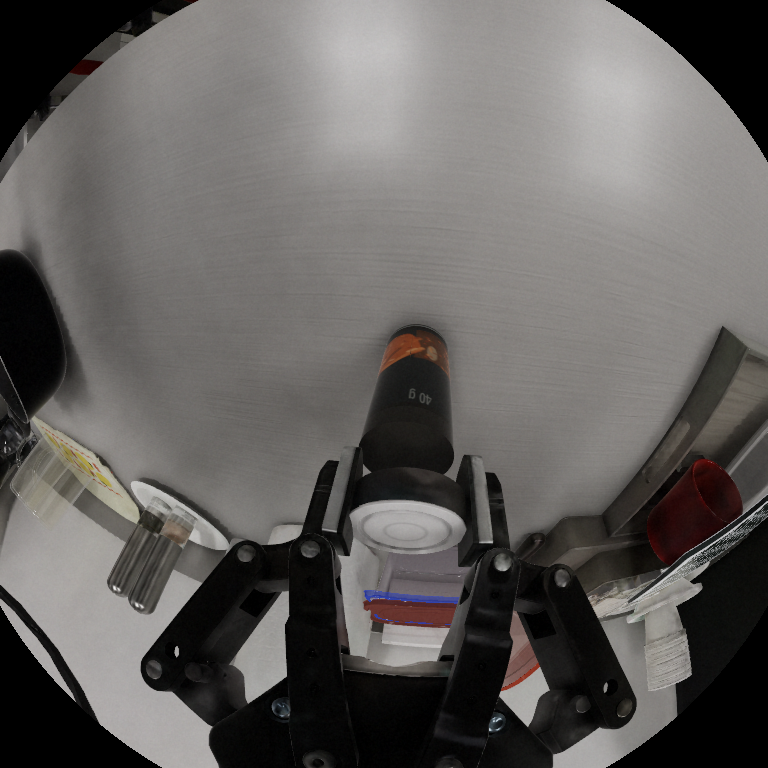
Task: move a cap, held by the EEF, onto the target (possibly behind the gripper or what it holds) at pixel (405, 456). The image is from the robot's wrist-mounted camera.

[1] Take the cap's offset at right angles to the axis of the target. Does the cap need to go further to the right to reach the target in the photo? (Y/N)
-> N
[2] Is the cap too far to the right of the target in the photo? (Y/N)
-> Y
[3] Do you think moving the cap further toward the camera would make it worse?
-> Yes
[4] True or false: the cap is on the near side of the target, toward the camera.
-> True
